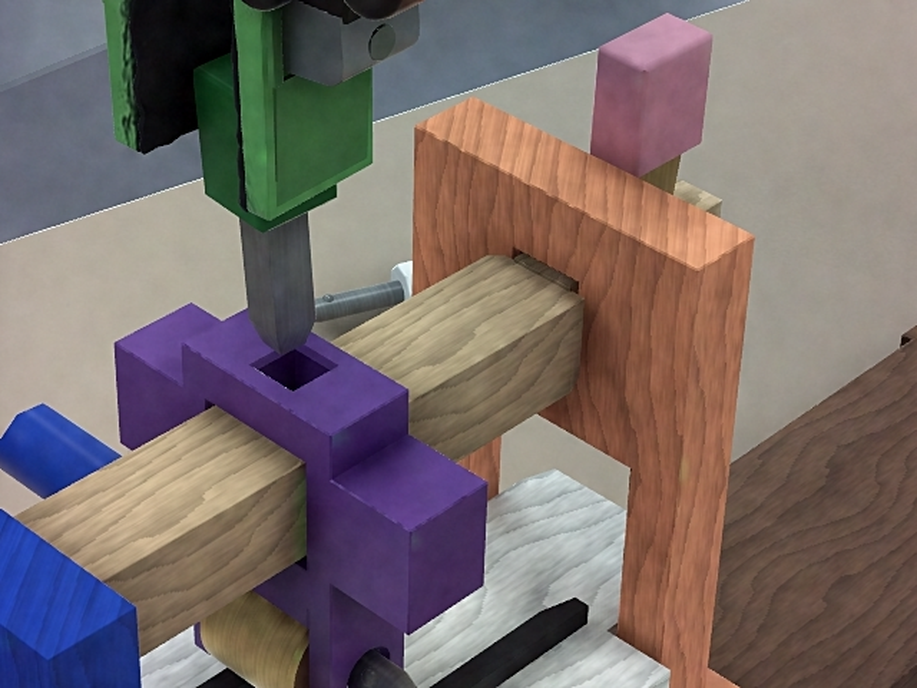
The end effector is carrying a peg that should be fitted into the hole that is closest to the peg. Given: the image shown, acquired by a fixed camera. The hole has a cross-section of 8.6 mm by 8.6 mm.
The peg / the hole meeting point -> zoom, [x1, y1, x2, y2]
[100, 140, 400, 440]
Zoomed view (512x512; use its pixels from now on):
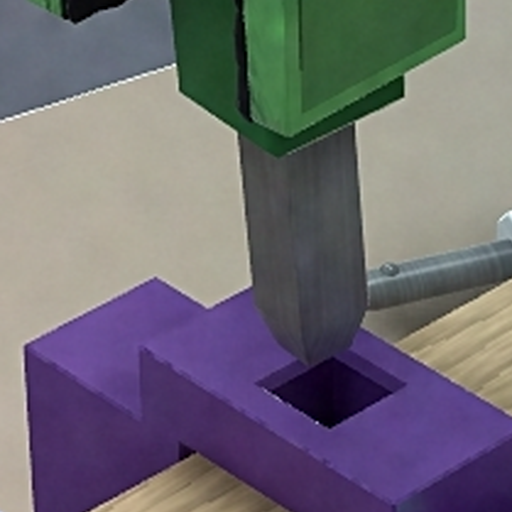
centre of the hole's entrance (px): (331, 384)
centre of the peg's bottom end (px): (315, 347)
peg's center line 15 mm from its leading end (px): (303, 218)
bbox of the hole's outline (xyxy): [262, 344, 399, 424]
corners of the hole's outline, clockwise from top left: (262, 383), (333, 344), (399, 384), (329, 424)
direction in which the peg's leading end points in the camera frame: [0.03, 0.80, 0.60]
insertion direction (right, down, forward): [-0.02, 0.82, 0.58]
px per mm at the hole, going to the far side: 6.1
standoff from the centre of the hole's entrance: 5 mm
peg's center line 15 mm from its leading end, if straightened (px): (312, 215)
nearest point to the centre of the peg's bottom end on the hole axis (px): (330, 337)
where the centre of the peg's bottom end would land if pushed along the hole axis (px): (315, 393)
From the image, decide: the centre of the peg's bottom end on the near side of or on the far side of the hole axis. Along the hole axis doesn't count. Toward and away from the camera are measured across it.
near side
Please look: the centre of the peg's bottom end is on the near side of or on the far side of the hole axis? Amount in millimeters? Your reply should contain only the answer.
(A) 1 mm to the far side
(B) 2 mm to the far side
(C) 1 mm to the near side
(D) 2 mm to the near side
D
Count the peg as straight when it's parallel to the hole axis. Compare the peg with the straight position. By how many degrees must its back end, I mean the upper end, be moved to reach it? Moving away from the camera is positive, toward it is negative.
+2°
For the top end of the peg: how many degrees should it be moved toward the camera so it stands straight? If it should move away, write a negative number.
-2°
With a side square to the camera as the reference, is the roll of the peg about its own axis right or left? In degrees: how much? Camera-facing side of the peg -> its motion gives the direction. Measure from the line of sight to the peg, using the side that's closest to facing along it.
right, 35°
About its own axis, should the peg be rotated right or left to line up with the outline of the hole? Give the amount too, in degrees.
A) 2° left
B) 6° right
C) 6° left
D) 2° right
B
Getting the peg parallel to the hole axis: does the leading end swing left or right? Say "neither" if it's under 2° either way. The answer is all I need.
left
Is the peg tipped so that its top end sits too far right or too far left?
left
